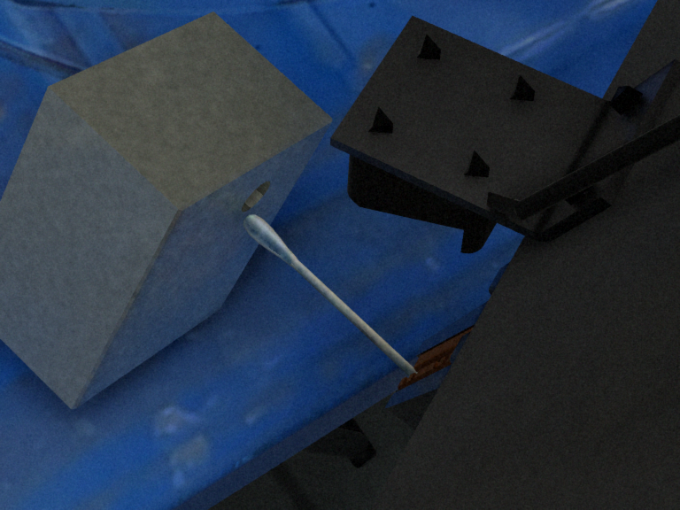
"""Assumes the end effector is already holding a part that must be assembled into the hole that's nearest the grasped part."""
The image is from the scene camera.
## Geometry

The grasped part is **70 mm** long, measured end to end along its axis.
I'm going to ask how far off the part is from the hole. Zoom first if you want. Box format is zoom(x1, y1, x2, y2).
zoom(210, 120, 400, 310)
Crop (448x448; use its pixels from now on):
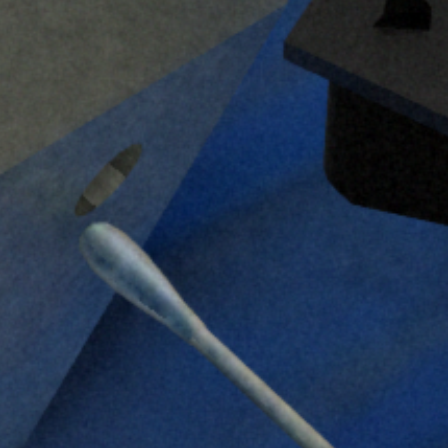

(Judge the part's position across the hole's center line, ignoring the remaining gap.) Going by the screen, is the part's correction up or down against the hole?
The correction is up on the screen.

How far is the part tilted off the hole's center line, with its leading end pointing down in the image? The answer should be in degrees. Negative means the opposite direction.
0

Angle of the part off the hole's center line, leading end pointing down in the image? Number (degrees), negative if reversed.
0

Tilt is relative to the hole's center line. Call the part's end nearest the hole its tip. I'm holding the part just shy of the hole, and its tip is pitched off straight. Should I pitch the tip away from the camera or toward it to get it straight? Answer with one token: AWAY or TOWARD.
TOWARD

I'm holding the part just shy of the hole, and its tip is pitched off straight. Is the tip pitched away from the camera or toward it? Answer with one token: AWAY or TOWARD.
AWAY

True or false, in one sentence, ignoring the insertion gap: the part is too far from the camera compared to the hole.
True, it is too far from the camera.

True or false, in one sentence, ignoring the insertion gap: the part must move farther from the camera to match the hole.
False, it must not move farther from the camera.

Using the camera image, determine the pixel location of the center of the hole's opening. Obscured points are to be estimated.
[108, 180]

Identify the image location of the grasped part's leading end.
[86, 230]

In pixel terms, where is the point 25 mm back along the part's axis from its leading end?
[274, 406]

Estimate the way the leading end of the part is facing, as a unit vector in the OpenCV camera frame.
[-0.70, -0.64, 0.31]

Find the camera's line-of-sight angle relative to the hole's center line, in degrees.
76 degrees

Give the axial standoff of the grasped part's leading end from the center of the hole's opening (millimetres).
1.3 mm

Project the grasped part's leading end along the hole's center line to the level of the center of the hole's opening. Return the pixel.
[76, 221]

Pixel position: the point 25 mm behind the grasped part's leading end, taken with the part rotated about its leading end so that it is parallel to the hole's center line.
[280, 412]

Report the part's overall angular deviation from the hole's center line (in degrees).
7 degrees
